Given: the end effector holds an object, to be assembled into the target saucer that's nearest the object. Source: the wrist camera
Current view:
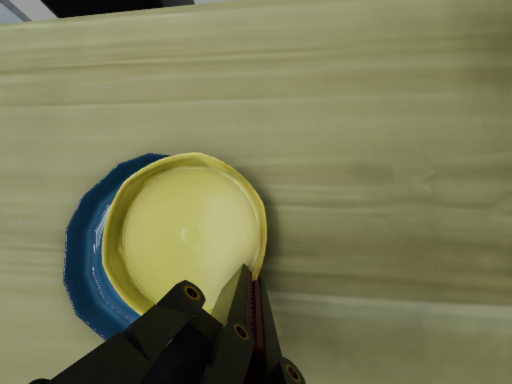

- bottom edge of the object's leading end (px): [189, 311]
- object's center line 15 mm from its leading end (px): [182, 234]
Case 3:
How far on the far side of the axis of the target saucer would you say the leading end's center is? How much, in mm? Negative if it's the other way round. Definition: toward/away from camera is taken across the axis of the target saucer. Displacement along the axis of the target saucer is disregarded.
-28
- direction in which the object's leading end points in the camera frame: [0.10, 0.18, 0.98]
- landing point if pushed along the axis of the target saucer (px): [191, 234]
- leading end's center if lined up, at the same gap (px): [152, 246]
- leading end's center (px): [191, 234]
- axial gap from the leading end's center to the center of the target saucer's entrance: 1 mm
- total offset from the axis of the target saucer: 29 mm
